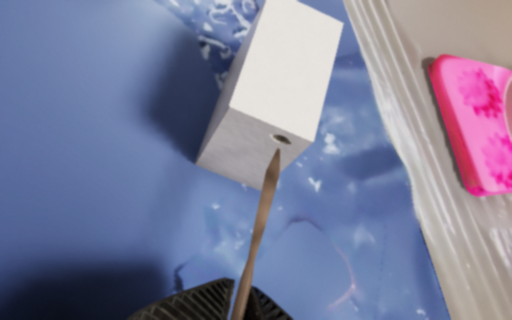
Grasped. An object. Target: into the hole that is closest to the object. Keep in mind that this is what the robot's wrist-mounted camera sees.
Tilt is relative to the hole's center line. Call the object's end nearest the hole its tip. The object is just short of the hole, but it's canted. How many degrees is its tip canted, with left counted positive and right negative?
+2°

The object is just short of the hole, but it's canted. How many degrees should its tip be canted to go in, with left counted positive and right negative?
-2°

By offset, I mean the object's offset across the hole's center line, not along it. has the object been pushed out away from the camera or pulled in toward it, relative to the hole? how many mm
pushed out away from the camera, 2.8 mm

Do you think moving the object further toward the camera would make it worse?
No
